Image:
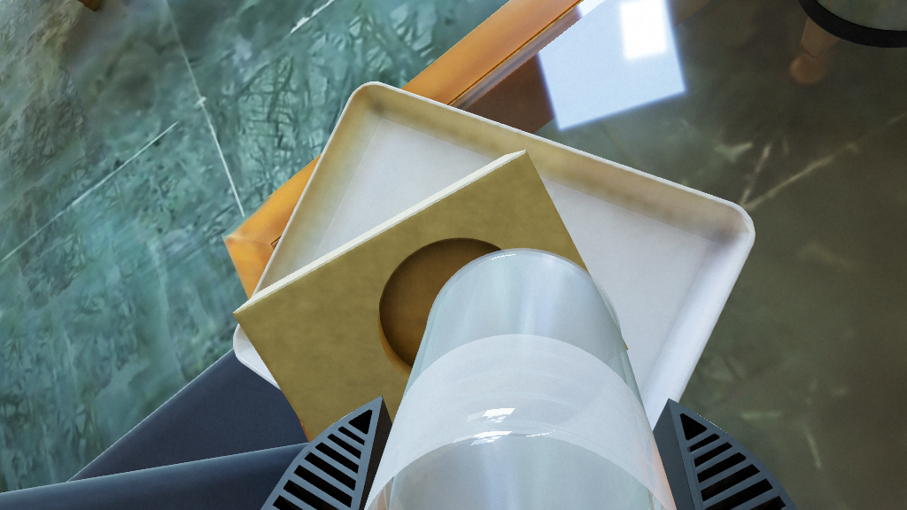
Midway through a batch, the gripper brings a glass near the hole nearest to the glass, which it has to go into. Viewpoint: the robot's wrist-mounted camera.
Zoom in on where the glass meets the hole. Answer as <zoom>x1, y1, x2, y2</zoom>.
<zoom>320, 0, 830, 510</zoom>
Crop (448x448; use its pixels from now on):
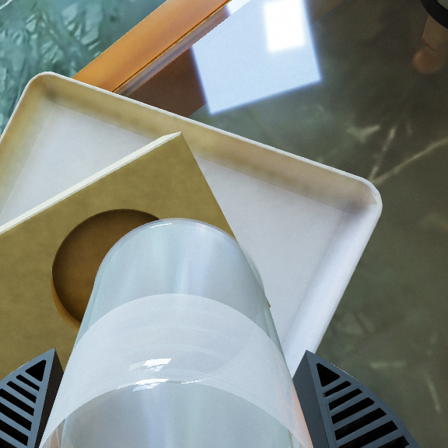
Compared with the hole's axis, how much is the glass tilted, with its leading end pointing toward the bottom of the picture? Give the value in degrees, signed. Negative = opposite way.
-1
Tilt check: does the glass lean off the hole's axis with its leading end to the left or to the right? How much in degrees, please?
Right, 13 deg
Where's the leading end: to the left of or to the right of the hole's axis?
Right
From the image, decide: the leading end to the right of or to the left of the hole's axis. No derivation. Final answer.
Right
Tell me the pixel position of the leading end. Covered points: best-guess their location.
[177, 301]
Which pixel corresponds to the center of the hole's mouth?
[122, 279]
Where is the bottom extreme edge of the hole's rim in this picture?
[122, 348]
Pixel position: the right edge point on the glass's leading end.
[264, 305]
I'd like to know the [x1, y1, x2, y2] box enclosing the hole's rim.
[50, 208, 192, 348]
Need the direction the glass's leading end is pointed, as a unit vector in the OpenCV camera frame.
[0.12, -0.14, 0.98]
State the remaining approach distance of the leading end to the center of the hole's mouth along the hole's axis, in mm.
Can't tell exactly from nearly end-on: probably 24 to 49 mm. A look from the side would settle it.
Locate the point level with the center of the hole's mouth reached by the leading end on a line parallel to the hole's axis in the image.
[157, 276]
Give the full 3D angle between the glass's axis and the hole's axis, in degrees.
13 deg
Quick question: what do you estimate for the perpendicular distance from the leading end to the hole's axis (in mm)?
17 mm
